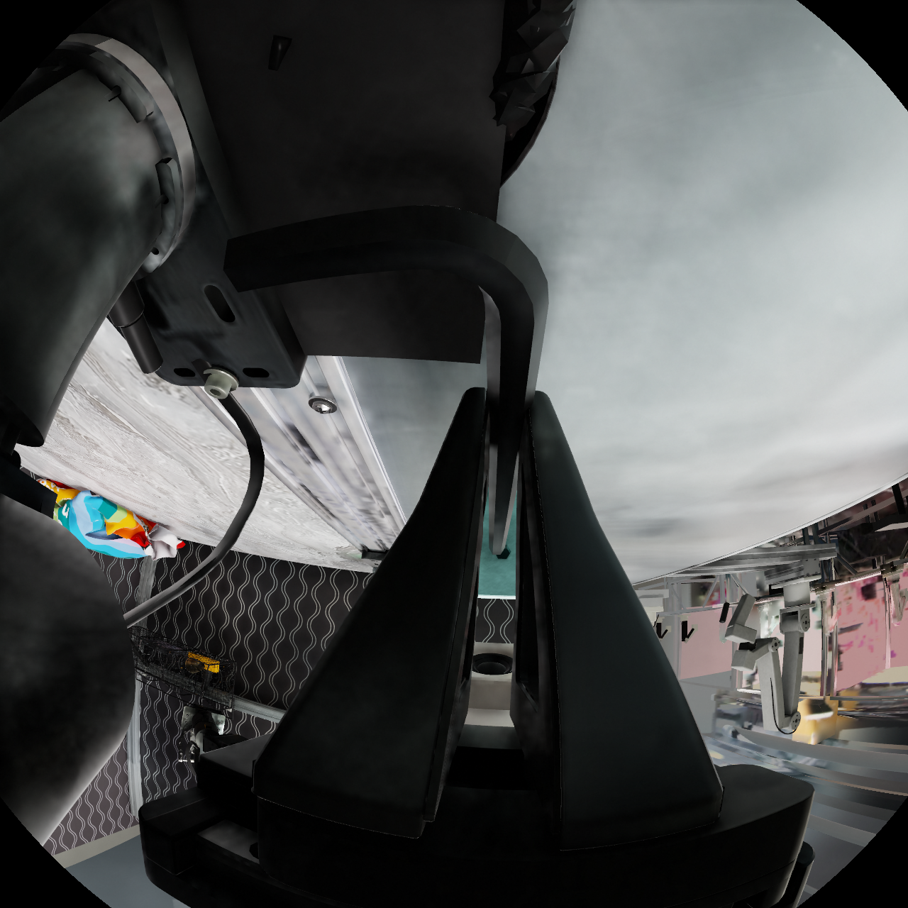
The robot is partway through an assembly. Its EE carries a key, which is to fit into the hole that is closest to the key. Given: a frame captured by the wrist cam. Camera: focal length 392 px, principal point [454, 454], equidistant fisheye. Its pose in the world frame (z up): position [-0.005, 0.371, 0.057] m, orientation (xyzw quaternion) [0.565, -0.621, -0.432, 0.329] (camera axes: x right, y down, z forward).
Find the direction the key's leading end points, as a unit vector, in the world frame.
[-1.00, 0.06, -0.01]
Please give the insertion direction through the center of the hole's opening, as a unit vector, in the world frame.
[-1.00, 0.00, 0.00]
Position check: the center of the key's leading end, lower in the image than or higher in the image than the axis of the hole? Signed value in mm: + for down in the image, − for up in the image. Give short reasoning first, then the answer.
Leading end at [496, 548], hole at [502, 551]
Gap along the axis ≈ 1.4 mm
Pushed straight in, it lands at [496, 548]
Its miss has a component of 3.4 px up in the image
Scale that way ≈ 1.68 px/mm
Offset = 3.4 / 1.68 = 2.0 mm
So: -2.0
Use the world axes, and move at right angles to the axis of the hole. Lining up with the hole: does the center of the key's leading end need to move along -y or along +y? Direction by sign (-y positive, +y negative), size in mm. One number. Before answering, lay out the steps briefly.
Move right ≈ 3.3 mm, along [0.00, -1.00, -0.08]
Move down in the image ≈ 2.0 mm, along [0.00, -0.08, 1.00]
y: 3.3 × -1.0 + 2.0 × -0.08 = -3.5 mm
So: 3.5
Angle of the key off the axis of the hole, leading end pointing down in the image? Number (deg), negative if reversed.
-1
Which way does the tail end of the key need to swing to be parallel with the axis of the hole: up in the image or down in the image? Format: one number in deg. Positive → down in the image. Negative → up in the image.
-1
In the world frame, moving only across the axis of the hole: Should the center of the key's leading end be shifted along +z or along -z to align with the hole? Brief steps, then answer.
Move right ≈ 3.3 mm, along [0.00, -1.00, -0.08]
Move down in the image ≈ 2.0 mm, along [0.00, -0.08, 1.00]
z: 3.3 × -0.08 + 2.0 × 1.0 = 1.7 mm
So: +z
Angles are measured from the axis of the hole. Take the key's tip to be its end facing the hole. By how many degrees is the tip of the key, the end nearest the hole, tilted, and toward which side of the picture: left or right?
3° to the left
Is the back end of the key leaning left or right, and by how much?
Right, 3°
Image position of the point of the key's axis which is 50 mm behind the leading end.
[498, 528]
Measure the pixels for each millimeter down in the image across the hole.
1.7
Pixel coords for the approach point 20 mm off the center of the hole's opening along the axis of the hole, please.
[501, 544]
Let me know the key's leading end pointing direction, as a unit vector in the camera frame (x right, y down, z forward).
[0.09, 0.41, 0.91]
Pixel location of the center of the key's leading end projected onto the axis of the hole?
[502, 551]
